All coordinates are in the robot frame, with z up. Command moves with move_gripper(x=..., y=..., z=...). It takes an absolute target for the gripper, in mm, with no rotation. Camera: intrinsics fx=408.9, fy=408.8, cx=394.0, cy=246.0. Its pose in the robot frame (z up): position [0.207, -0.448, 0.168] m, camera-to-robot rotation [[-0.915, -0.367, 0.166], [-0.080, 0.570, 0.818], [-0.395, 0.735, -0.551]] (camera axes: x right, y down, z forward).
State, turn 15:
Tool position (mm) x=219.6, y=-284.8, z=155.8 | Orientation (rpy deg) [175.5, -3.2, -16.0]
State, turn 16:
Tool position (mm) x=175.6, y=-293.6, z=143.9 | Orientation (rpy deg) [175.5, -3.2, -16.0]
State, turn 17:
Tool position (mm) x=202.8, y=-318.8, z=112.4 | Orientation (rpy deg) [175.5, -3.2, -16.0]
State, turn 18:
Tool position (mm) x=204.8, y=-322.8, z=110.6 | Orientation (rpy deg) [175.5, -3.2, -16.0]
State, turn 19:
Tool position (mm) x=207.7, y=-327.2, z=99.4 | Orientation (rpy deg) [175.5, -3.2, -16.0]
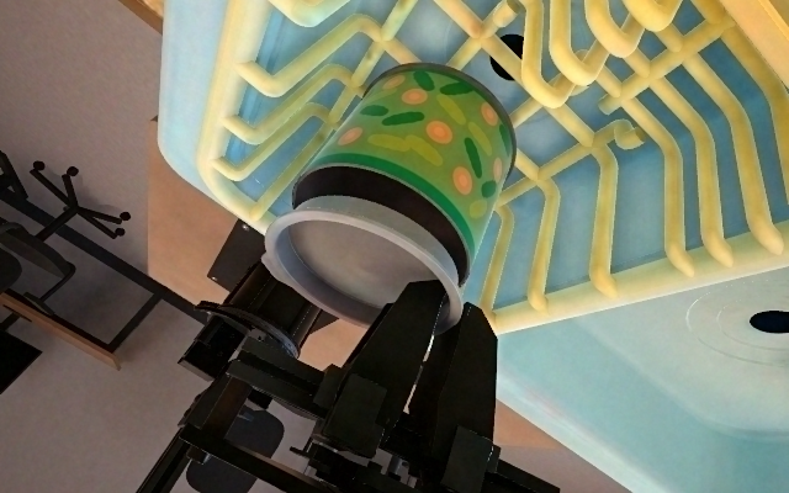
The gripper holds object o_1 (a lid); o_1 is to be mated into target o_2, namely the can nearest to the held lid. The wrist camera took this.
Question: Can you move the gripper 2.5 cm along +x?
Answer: move_gripper(x=232.7, y=-327.2, z=99.4)
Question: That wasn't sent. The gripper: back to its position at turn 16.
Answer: move_gripper(x=175.6, y=-293.6, z=143.9)
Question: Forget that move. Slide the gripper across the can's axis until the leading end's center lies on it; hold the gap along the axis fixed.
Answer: move_gripper(x=208.2, y=-331.3, z=99.4)
